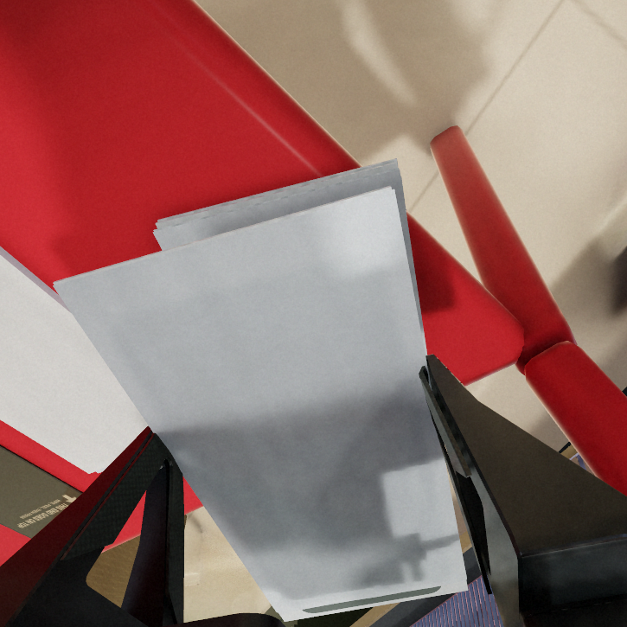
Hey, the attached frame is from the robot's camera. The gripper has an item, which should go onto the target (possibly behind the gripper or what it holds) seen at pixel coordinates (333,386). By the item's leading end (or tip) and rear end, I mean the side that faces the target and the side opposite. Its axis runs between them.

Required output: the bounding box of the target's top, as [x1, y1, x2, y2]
[150, 168, 447, 505]
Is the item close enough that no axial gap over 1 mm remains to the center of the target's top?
no
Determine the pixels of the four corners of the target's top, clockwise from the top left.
[150, 232], [401, 168], [447, 482], [297, 505]
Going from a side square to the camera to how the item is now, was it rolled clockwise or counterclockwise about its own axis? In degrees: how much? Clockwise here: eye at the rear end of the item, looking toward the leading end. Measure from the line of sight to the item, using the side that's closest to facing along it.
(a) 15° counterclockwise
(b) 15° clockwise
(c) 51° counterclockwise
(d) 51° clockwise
a
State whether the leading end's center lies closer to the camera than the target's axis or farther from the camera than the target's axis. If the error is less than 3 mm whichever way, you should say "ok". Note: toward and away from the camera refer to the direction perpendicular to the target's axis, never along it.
closer
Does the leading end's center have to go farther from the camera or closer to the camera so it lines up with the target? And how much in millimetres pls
14 mm farther
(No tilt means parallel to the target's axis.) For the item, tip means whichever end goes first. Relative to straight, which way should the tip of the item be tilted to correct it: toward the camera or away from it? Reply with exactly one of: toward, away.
toward
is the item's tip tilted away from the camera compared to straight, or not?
yes
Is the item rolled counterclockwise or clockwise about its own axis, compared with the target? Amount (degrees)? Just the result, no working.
1° counterclockwise
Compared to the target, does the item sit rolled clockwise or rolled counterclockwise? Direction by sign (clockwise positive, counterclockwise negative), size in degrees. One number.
-1
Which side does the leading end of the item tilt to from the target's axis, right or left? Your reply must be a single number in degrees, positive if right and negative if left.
-1
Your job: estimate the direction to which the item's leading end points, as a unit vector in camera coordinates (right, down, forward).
[-0.04, -0.62, 0.78]
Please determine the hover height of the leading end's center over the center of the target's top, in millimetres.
58
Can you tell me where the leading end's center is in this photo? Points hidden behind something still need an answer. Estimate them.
[319, 478]
